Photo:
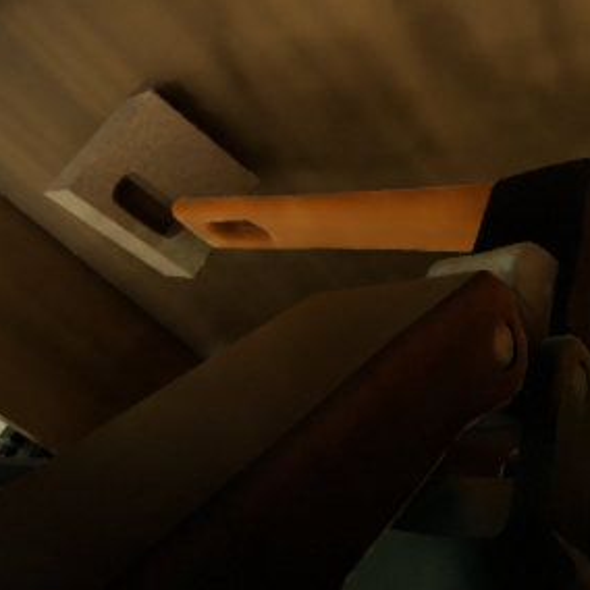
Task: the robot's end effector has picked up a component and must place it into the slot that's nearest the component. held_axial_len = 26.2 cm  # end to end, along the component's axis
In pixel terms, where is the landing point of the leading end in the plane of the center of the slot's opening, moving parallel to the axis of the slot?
[162, 225]
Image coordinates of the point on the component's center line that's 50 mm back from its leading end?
[288, 225]
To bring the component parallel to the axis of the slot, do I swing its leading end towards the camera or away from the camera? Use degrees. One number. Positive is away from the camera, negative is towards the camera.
+4
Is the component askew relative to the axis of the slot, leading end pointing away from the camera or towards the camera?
towards
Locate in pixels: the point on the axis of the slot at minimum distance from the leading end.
[184, 204]
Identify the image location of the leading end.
[196, 224]
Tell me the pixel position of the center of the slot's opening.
[151, 206]
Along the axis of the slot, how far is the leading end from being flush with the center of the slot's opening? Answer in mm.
26.4 mm
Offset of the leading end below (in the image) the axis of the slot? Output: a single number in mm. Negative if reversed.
+6.7
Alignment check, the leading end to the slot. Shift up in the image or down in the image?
up
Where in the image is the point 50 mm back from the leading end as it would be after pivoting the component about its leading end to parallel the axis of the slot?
[278, 221]
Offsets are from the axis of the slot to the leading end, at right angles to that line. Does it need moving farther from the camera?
No.
